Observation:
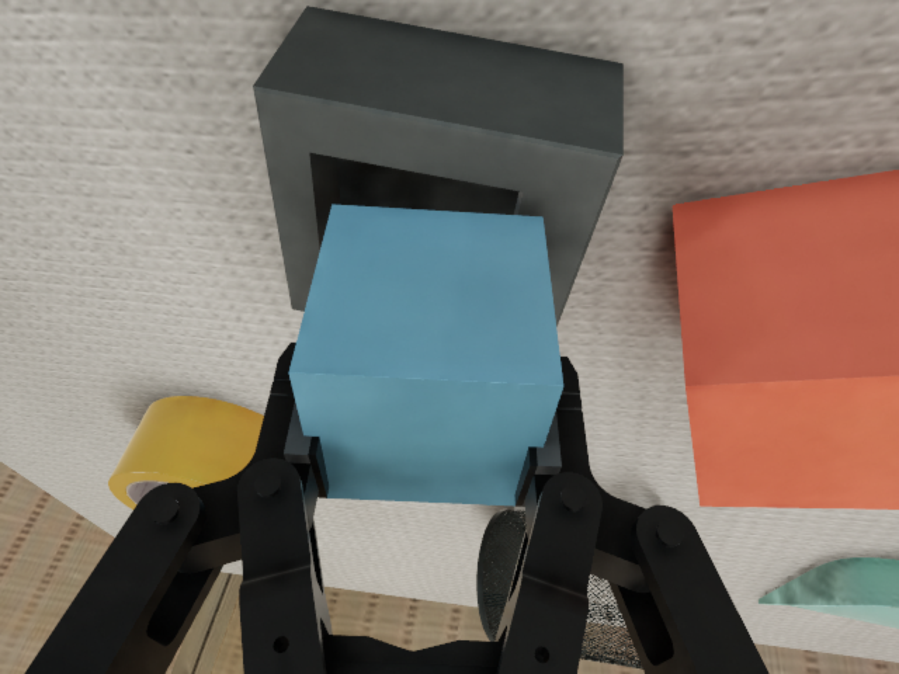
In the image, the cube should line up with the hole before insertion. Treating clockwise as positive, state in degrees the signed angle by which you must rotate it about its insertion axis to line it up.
+2.6°
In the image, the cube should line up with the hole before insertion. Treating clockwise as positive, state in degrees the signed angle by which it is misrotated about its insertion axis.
-2.6°
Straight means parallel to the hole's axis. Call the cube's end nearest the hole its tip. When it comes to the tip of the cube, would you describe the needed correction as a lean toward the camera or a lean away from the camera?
Toward
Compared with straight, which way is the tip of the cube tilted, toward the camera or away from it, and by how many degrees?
Away from the camera, 4.8°
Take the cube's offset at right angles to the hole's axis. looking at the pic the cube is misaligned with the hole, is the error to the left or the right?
to the right
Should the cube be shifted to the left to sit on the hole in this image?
Yes
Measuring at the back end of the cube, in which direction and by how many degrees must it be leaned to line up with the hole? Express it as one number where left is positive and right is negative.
+7.5°
